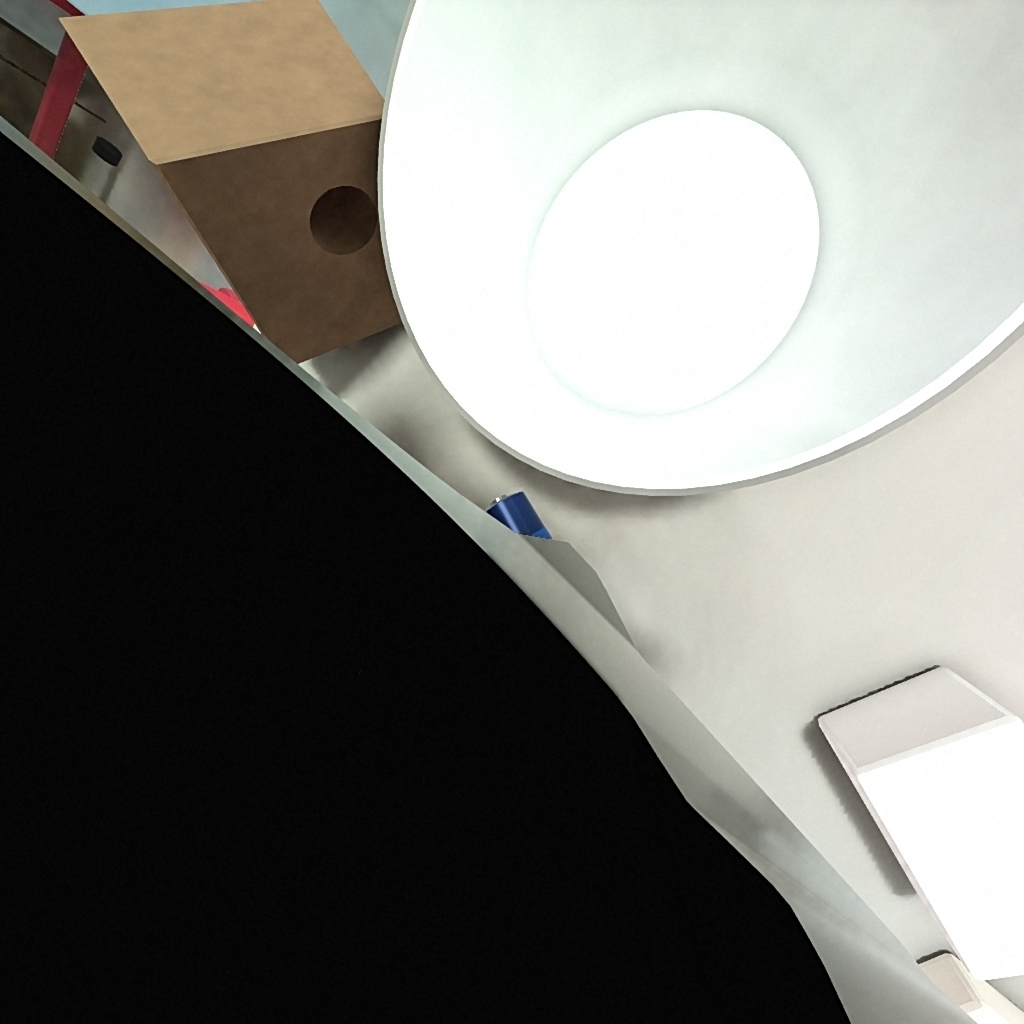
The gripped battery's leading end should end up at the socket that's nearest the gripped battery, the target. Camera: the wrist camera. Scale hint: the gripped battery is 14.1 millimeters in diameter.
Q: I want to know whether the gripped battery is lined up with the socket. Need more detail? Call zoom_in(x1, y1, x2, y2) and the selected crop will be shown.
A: zoom_in(120, 100, 620, 600)
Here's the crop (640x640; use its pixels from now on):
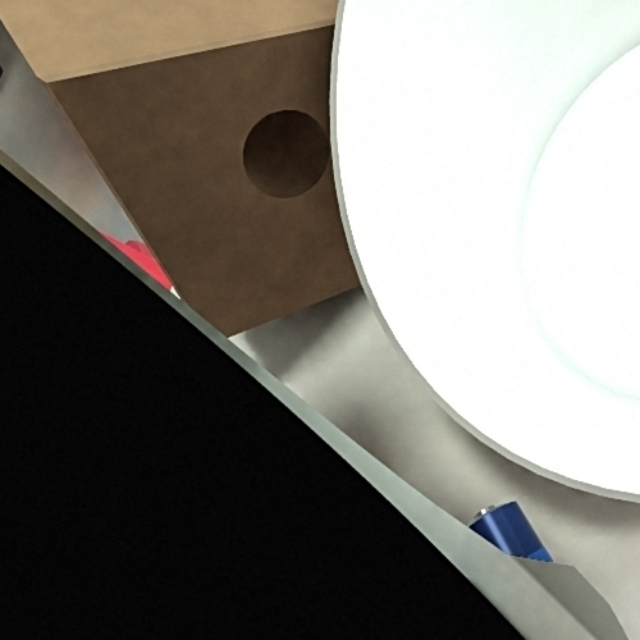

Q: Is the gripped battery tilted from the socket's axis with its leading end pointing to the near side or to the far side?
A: Far side

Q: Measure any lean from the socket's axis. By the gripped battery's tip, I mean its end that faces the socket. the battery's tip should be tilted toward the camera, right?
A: yes

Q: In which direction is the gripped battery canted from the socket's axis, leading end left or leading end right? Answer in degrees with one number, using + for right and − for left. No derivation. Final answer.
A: +1.1

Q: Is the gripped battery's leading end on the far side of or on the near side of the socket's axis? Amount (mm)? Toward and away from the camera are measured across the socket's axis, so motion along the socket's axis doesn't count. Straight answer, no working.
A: 6 mm to the far side

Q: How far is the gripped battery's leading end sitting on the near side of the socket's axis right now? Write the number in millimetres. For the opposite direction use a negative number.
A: -6
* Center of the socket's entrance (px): (288, 157)
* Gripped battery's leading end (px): (483, 511)
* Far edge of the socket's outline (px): (308, 190)
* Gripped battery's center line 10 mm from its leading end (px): (508, 551)
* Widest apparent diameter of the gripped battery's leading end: 56 px
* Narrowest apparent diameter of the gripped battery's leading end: 9 px
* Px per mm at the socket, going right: 4.9
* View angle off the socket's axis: 45.9°
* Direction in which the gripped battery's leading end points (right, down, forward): [-0.52, -0.84, 0.12]
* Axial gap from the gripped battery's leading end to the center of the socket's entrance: 82 mm
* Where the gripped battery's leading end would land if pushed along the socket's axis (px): (278, 196)
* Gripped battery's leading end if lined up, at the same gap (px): (507, 493)
